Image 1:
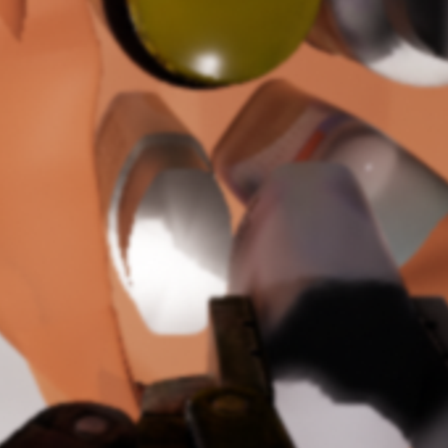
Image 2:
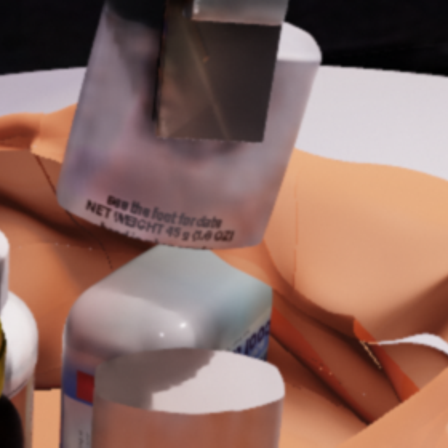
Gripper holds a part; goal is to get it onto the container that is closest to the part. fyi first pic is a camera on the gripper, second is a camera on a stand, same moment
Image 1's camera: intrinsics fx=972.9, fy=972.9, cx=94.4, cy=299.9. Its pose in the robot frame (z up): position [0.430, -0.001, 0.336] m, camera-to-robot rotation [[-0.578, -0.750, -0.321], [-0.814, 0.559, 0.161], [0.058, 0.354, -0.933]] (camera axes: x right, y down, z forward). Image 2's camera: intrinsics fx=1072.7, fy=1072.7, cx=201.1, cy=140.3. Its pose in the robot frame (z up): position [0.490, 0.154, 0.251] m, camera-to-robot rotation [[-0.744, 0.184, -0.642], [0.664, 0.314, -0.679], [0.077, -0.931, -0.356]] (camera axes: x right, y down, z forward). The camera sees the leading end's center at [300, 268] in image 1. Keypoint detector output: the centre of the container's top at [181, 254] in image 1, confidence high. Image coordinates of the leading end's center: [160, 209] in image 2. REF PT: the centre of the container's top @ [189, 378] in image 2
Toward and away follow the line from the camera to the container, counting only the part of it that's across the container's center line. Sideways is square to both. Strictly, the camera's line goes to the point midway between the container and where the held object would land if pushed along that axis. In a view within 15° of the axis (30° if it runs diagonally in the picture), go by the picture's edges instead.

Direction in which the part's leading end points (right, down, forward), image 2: [-0.26, 0.87, 0.42]
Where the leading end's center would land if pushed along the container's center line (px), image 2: [152, 330]
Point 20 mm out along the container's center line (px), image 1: [195, 283]
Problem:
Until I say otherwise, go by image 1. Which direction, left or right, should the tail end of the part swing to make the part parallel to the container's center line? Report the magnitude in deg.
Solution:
Right, 10 degrees
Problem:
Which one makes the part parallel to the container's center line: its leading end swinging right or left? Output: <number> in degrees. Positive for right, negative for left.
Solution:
-10
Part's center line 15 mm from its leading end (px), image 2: [177, 149]
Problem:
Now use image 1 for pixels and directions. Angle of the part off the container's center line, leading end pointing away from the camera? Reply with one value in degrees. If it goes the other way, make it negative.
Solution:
-5
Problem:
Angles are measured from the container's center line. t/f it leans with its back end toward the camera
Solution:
false
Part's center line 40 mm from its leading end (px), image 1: [333, 384]
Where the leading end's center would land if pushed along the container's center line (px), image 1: [266, 225]
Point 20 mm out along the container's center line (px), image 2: [196, 296]
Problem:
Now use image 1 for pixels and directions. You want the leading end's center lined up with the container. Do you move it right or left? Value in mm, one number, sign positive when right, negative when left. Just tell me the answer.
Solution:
-20.1
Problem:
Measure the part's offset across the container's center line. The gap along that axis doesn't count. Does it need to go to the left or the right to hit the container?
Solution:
left
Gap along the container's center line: 30.6 mm
